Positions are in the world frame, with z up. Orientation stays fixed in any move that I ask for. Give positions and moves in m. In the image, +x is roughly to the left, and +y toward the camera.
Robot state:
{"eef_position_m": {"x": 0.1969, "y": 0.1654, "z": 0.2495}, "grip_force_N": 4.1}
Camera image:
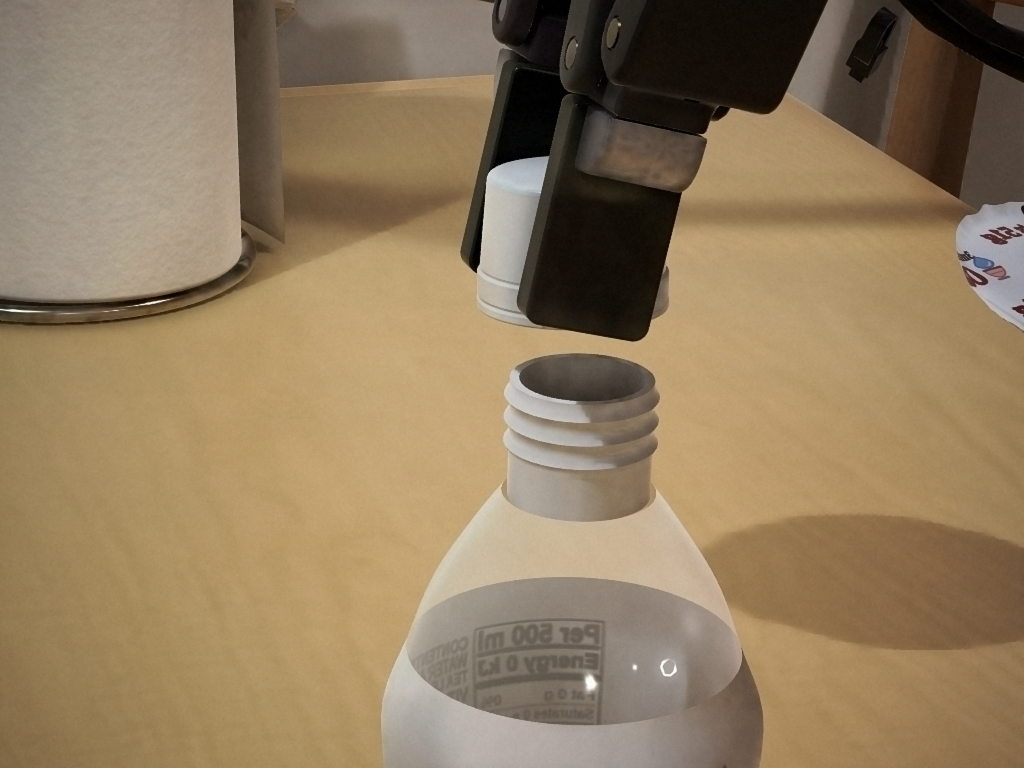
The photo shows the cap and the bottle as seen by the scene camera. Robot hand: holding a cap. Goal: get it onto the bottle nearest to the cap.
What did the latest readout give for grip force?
4.1 N
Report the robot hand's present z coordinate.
0.2495 m
